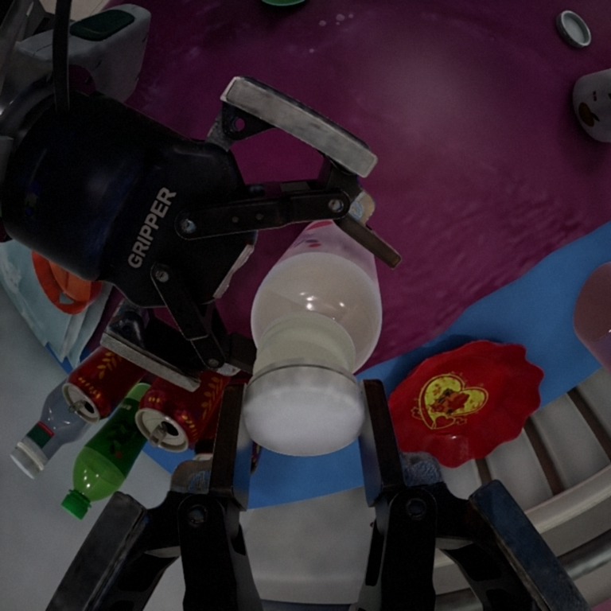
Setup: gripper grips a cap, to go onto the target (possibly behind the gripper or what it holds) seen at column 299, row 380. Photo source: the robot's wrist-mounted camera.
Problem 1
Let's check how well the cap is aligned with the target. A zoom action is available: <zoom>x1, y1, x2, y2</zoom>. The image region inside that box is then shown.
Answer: <zoom>250, 270, 460, 480</zoom>
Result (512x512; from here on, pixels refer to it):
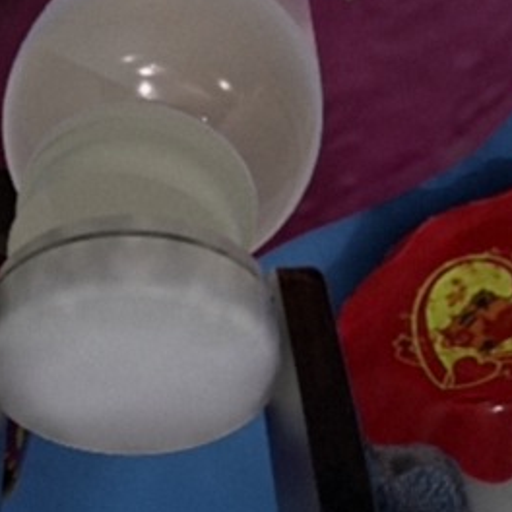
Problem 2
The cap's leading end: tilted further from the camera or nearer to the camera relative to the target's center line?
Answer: Nearer
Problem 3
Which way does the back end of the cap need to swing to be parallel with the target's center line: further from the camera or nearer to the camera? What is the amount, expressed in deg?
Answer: Nearer, 6°
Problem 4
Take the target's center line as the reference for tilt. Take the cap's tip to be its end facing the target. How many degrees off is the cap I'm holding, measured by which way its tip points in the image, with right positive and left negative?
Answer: -9°
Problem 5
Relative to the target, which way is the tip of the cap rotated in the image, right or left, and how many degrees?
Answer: Left, 9 degrees
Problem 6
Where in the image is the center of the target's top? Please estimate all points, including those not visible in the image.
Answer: (121, 270)
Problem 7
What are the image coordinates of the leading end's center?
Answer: (131, 317)
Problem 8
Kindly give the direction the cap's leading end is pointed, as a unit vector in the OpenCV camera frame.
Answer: [0.01, -0.54, 0.84]
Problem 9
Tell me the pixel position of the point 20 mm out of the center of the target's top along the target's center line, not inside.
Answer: (96, 367)
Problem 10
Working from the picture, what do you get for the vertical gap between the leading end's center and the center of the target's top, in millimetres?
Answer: 10 mm
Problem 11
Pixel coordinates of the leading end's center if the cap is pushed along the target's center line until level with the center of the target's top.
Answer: (141, 272)
